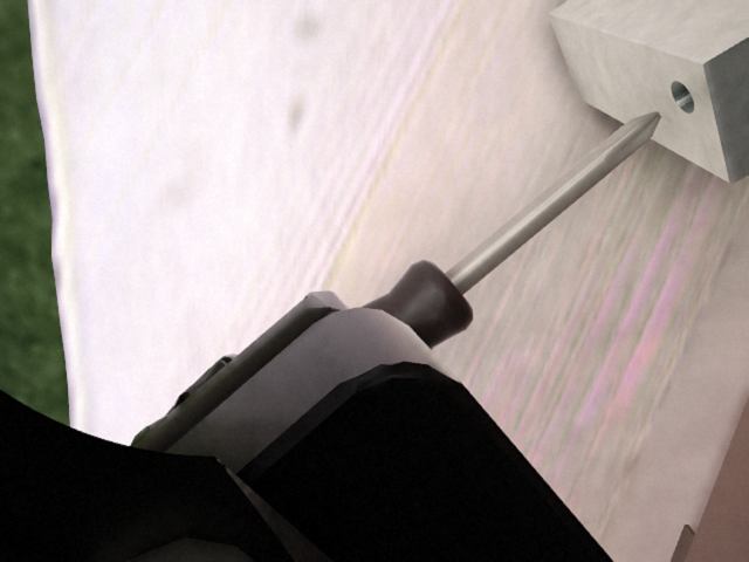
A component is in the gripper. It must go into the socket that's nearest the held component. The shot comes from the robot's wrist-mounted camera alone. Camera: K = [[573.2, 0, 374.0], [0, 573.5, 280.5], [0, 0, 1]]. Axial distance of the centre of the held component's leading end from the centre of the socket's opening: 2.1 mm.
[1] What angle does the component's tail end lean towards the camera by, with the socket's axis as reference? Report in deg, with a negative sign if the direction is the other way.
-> +8

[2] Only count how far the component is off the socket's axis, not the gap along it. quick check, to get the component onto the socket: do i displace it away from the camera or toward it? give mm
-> toward the camera, 5 mm

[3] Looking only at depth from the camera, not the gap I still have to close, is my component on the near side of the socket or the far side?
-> It's on the far side.

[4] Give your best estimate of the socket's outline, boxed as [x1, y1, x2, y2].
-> [671, 80, 694, 113]

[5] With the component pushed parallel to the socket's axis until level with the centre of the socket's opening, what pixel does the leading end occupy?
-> x=670, y=106

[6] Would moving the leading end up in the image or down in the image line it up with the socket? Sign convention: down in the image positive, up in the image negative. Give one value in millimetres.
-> 0

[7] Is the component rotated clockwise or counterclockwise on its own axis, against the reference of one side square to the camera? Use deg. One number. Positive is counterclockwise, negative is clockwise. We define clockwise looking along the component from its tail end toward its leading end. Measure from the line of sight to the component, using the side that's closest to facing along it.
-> -30

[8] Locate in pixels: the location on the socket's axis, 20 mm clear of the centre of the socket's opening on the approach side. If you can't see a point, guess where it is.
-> x=567, y=164

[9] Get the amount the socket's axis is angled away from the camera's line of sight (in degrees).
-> 67°

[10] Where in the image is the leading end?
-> x=658, y=113

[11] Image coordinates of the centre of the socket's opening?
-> x=682, y=97

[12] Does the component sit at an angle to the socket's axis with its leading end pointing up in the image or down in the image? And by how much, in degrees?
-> up, 10°

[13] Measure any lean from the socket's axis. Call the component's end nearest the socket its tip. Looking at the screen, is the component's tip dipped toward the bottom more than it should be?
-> No

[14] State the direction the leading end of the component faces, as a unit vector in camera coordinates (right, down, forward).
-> [0.77, -0.64, -0.02]

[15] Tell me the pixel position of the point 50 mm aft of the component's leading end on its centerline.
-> x=429, y=305

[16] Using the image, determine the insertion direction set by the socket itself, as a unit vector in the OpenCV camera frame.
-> [0.85, -0.50, -0.15]

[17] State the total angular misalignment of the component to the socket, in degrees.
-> 12°

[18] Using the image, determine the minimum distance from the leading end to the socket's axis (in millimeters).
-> 5 mm
